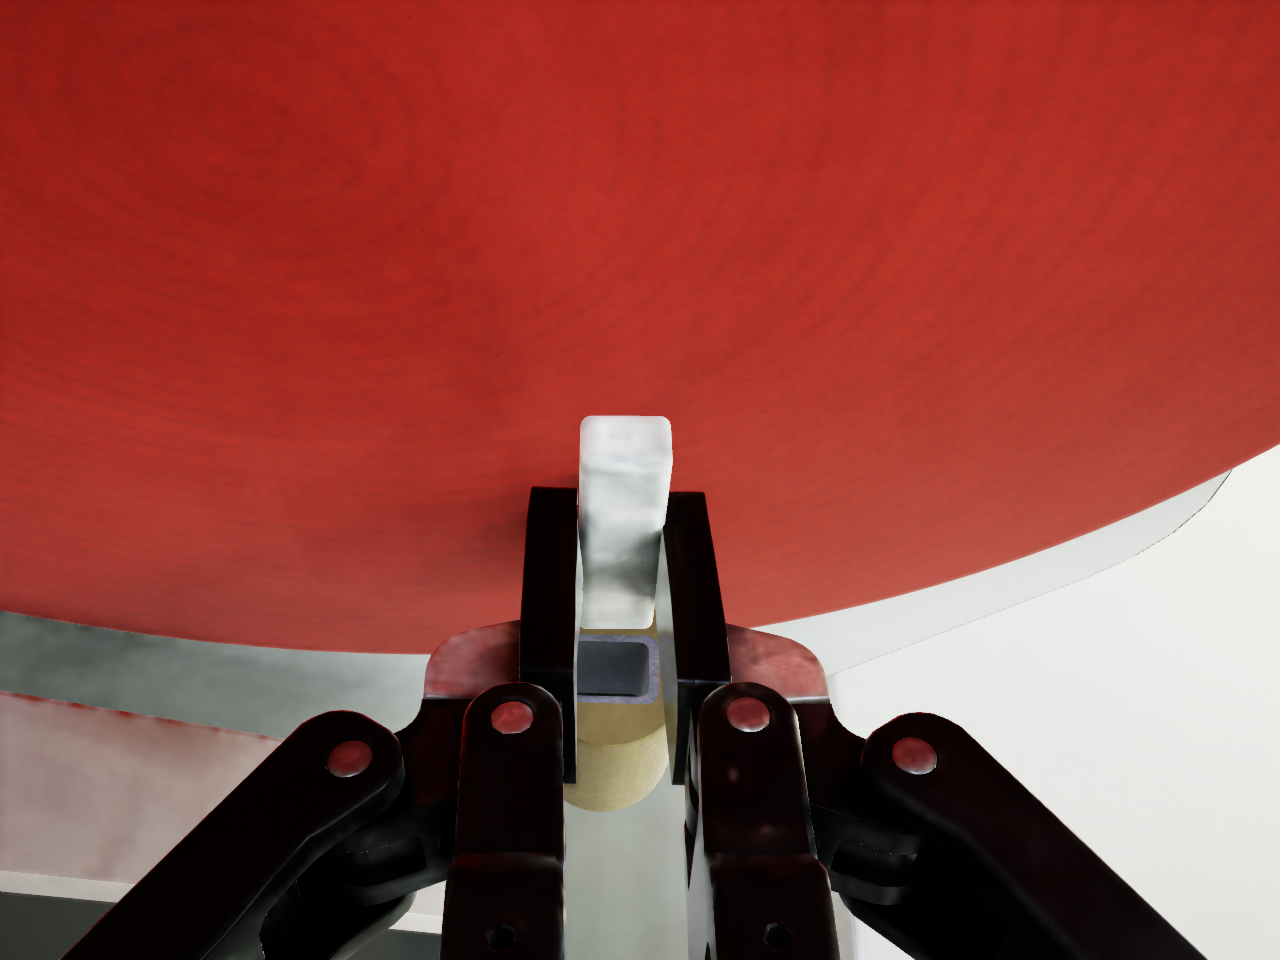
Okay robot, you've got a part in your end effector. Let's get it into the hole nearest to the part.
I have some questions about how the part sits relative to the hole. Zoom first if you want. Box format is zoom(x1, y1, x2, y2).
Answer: zoom(450, 430, 760, 740)
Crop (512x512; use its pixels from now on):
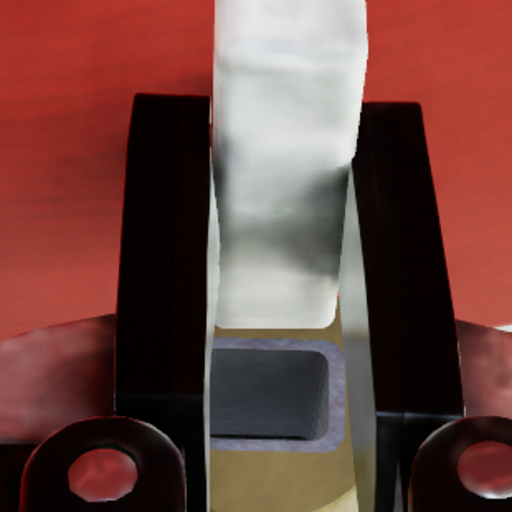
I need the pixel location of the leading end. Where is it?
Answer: (272, 295)
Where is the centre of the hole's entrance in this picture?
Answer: (264, 393)
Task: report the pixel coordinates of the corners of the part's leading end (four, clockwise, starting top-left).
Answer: (210, 257), (331, 257), (334, 333), (210, 334)
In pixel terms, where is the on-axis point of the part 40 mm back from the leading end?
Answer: (287, 65)
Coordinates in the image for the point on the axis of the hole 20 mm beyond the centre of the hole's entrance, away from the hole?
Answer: (272, 321)
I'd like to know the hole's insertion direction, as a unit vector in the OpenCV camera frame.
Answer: [-0.06, 0.48, 0.87]
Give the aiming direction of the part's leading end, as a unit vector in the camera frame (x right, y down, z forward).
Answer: [-0.05, 0.55, 0.83]
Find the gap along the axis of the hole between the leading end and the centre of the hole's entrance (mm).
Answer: 18.6 mm
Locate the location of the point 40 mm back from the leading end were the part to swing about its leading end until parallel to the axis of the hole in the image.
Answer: (292, 100)
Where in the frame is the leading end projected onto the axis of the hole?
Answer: (271, 326)
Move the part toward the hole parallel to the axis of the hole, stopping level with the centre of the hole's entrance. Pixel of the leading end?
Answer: (264, 364)
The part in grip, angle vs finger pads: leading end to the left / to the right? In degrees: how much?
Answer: 0.0 degrees
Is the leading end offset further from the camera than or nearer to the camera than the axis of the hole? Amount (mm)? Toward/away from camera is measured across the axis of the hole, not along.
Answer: further, 3.2 mm
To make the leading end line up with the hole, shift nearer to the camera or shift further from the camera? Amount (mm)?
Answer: nearer, 3.2 mm
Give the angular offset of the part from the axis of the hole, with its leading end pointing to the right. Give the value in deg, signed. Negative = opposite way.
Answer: 0.9
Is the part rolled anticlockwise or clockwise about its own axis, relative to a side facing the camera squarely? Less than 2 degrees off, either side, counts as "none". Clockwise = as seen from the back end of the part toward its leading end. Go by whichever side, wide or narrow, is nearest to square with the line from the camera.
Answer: anticlockwise
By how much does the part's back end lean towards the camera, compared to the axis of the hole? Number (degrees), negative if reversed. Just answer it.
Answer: -4.6
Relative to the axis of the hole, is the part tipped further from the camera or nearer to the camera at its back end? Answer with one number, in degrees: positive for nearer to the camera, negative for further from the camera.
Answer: -4.6
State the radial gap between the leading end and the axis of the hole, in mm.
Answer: 3.2 mm
